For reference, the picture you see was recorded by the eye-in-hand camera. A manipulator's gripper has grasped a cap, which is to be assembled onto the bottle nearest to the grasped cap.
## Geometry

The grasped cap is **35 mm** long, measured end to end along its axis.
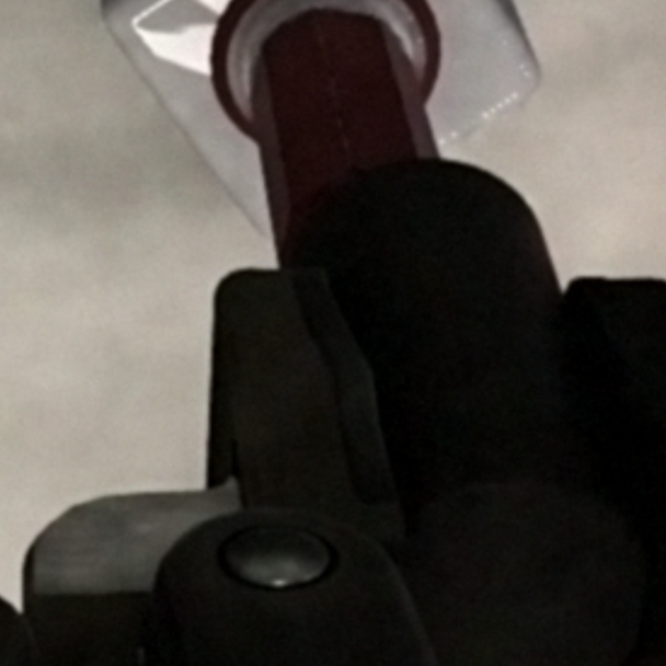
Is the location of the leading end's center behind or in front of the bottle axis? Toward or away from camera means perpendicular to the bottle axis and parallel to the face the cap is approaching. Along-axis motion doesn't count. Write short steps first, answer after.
Leading end at (416, 265), bottle at (369, 248)
Gap along the axis ≈ 7.2 mm
Pushed straight on, it lands at (403, 216)
Its miss has a component of 23.5 px toward the viewer
Scale that way ≈ 12.87 px/mm
Offset = 23.5 / 12.87 = 1.8 mm
Answer: in front

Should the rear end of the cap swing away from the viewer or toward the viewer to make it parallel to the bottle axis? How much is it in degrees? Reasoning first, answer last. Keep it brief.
If it were straight, the cap would be seen about 29° from end-on
It's seen about 33° from end-on
Its rear end leans 33 - 29 = 4° away from the viewer, so its leading end points toward the viewer
Answer: 4 deg toward
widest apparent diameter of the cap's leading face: 259 px
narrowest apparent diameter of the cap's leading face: 213 px
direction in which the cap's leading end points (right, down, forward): [0.02, -0.50, 0.87]
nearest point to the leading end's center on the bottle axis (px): (381, 299)
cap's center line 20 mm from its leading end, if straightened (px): (459, 426)
